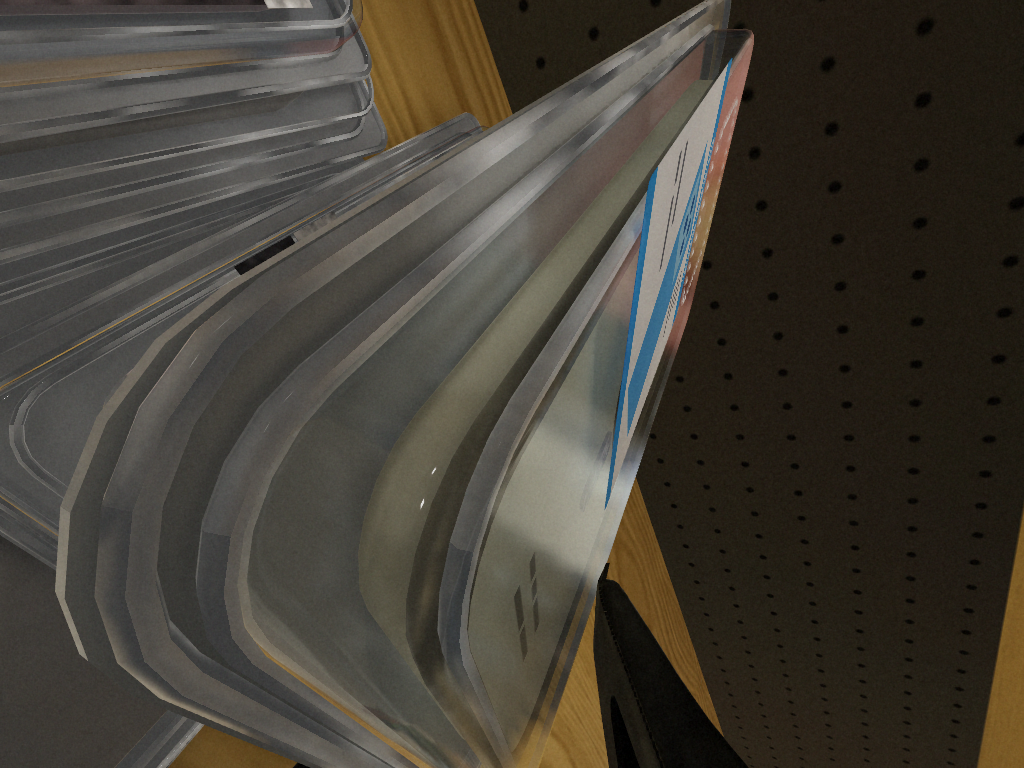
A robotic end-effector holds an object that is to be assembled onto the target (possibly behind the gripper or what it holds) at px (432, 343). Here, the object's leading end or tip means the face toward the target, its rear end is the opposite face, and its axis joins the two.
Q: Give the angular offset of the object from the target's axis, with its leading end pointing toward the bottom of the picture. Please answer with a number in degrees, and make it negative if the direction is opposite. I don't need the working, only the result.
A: -20
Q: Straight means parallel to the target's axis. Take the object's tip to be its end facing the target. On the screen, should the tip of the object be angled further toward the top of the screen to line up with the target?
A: No
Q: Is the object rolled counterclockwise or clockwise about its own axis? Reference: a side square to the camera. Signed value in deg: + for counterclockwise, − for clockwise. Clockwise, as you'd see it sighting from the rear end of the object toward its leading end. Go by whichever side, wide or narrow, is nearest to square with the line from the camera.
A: 33
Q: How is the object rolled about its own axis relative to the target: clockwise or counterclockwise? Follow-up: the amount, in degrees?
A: 1° counterclockwise
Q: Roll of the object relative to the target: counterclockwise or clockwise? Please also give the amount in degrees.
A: 1° counterclockwise
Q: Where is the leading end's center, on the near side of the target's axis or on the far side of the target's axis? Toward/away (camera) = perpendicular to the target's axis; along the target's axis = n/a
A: far side
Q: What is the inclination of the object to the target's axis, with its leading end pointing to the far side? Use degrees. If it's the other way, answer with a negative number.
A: -10
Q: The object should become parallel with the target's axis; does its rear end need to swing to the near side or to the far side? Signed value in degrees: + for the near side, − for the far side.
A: 10
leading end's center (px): (622, 296)
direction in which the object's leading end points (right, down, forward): [-0.90, -0.25, 0.36]
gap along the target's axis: 60 mm
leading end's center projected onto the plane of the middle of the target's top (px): (447, 327)
